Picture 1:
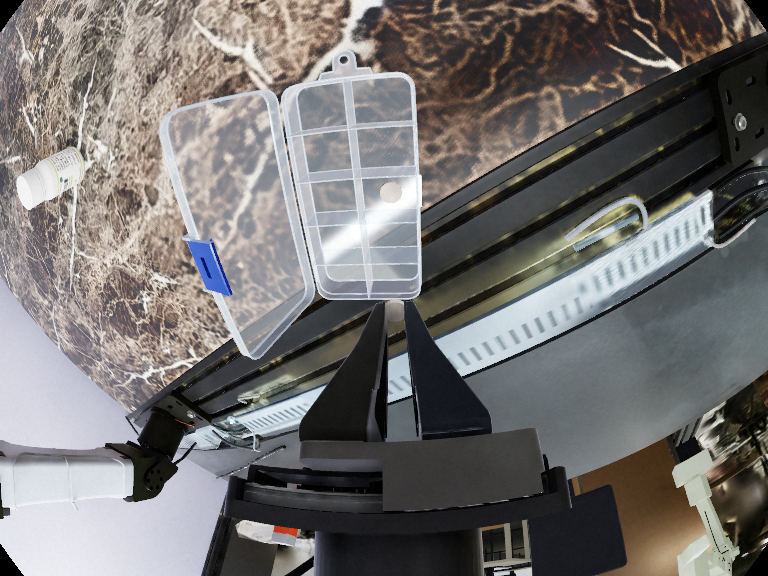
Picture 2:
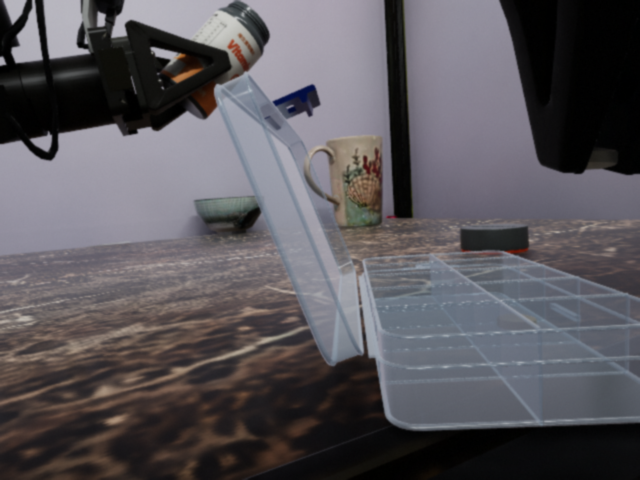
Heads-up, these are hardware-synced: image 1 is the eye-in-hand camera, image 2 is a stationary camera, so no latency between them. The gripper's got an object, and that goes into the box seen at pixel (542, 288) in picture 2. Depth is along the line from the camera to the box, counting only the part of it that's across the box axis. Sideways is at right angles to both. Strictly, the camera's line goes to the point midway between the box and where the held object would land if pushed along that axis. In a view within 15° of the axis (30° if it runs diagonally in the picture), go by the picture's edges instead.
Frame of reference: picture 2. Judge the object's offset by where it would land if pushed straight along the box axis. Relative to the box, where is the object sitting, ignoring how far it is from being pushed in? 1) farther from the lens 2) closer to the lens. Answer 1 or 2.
2

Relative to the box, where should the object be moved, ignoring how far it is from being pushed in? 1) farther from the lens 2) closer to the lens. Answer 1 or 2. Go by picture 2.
1

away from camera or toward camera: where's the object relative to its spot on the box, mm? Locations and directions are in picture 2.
toward camera, 15.3 mm

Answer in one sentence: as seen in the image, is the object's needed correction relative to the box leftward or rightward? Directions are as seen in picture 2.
Its needed correction is leftward.

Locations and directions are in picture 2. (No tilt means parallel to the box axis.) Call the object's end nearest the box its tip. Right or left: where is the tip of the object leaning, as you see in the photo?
left

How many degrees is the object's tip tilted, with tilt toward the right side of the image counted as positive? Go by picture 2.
-4°

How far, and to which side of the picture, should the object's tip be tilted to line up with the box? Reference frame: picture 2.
4° to the right
